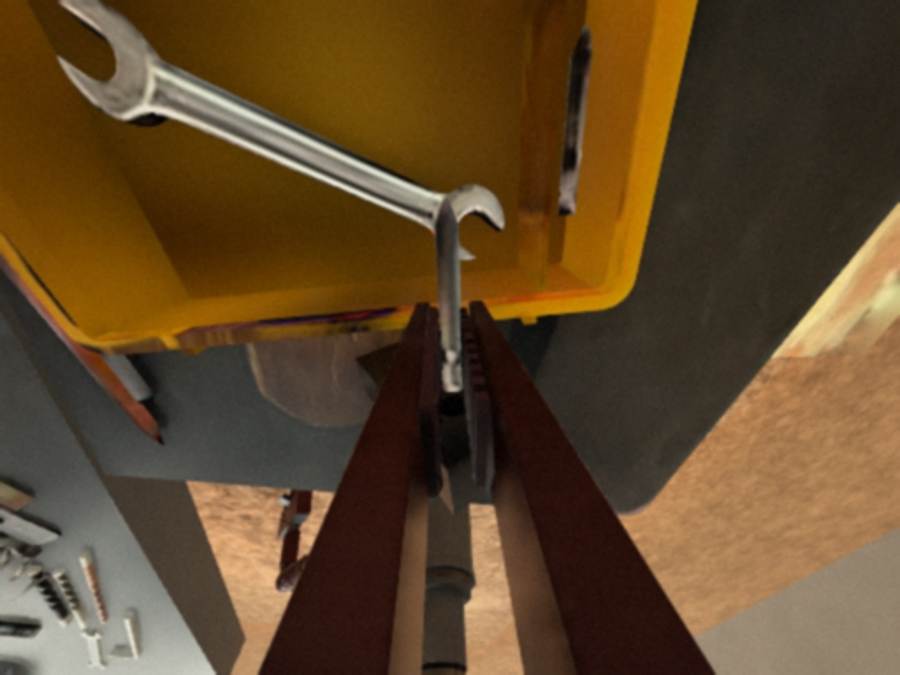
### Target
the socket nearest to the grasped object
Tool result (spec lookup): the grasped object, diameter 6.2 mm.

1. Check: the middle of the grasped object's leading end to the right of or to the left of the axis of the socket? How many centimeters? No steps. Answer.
Right, 0.1 cm
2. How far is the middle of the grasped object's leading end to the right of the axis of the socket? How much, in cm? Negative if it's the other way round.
0.1
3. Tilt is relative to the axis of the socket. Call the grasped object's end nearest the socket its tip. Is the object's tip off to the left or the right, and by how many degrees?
The left, 4.1°
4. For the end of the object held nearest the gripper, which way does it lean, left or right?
right
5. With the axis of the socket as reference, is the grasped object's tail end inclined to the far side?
Yes
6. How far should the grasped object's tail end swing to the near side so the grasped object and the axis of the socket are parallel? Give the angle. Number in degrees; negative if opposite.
10.8
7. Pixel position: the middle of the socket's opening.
(452, 405)
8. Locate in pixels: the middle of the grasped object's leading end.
(452, 388)
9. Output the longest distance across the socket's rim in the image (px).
31 px
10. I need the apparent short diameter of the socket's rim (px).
21 px
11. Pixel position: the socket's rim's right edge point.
(468, 403)
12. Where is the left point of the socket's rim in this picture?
(437, 407)
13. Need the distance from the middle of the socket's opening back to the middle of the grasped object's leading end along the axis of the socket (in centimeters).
0.7 cm
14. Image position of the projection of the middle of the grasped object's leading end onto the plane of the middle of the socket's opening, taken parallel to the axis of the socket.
(454, 406)
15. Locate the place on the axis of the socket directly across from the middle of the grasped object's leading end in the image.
(450, 387)
